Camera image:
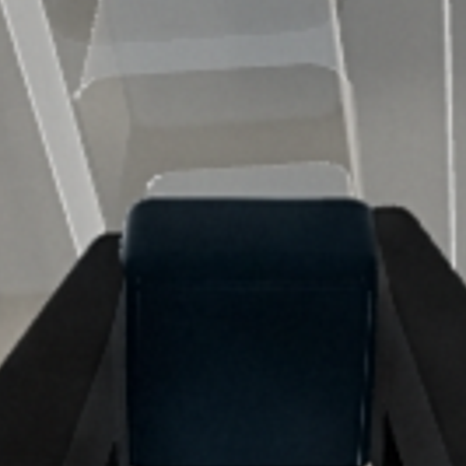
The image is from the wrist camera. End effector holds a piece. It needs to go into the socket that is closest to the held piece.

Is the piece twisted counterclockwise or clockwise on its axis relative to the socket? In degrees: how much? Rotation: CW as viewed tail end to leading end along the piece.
7° clockwise
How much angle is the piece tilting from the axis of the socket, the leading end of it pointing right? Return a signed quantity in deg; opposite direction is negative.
-1
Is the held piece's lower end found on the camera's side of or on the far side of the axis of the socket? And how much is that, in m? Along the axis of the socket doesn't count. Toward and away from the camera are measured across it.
0.009 m to the far side
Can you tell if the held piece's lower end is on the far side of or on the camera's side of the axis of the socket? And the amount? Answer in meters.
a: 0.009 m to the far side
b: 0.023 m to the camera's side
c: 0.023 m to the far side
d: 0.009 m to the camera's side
a
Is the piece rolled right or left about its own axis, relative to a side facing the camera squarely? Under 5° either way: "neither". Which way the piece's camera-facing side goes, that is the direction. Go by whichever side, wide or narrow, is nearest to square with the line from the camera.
neither
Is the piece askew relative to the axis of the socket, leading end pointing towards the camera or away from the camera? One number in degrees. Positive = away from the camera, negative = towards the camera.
18
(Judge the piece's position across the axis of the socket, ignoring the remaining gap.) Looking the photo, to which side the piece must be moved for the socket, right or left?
Left
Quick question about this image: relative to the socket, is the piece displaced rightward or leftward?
It's displaced rightward.
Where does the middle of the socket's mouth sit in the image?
(223, 164)
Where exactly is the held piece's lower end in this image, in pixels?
(249, 288)
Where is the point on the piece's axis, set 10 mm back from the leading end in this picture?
(250, 383)
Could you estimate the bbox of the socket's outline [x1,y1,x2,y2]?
[67, 63, 363, 252]
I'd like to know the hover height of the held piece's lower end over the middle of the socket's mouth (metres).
0.006
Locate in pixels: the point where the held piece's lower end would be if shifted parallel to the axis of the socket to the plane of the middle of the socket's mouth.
(249, 228)
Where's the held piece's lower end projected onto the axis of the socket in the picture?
(221, 224)
